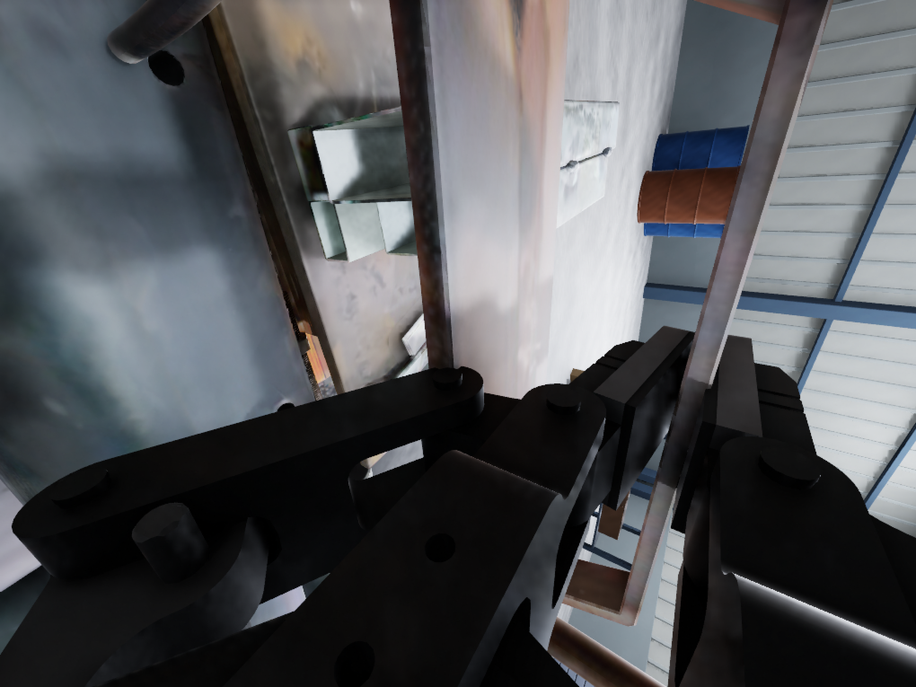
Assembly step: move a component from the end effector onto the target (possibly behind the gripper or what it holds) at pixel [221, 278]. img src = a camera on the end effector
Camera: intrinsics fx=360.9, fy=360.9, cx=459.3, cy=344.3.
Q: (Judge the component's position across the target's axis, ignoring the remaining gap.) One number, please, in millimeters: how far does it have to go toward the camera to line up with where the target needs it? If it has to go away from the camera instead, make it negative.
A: -14 mm
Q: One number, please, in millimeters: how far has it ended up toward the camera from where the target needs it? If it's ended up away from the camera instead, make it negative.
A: +14 mm
